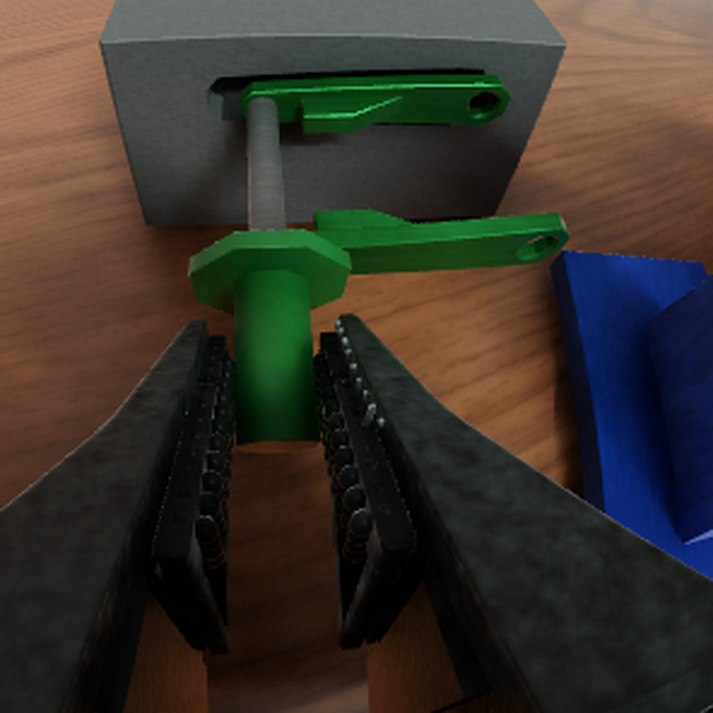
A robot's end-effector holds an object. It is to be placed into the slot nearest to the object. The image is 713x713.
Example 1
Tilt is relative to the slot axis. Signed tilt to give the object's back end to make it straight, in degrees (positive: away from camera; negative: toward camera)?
-5°
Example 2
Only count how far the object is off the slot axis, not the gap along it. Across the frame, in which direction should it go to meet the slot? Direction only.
left
